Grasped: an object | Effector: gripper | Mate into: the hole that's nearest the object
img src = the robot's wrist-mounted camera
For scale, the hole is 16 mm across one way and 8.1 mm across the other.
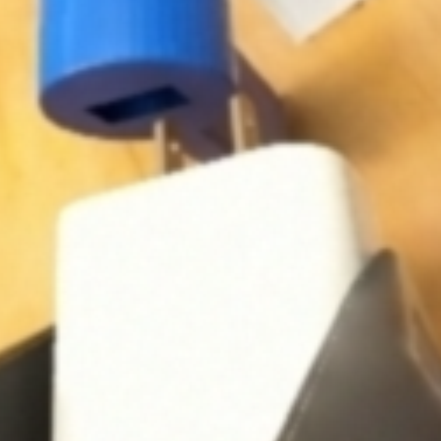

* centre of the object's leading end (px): (204,110)
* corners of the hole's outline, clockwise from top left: (82,108), (170,84), (194,103), (110,124)
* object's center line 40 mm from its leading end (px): (227,386)
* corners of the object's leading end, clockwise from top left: (154,115), (237,87), (255,105), (173,131)
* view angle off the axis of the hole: 66°
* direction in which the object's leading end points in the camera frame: [-0.04, -0.88, 0.48]
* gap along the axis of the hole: 0.3 cm
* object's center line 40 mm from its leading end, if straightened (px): (223,389)
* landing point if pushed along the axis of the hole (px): (202,90)

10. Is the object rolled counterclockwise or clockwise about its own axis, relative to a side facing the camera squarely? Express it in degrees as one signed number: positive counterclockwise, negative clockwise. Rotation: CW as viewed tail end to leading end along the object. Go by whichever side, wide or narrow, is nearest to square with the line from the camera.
25

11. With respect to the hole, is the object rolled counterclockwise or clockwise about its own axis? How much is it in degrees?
counterclockwise, 2°

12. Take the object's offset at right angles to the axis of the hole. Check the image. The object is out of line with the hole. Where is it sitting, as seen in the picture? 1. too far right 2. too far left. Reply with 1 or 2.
1

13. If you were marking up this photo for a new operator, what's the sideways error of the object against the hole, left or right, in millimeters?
Right, 10 mm

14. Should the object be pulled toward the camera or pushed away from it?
pushed

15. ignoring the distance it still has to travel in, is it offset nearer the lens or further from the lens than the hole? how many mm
nearer the lens, 5 mm

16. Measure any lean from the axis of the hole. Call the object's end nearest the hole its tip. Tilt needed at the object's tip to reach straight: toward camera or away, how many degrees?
Toward, 7°

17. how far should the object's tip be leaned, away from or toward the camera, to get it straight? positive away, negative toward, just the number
-7°
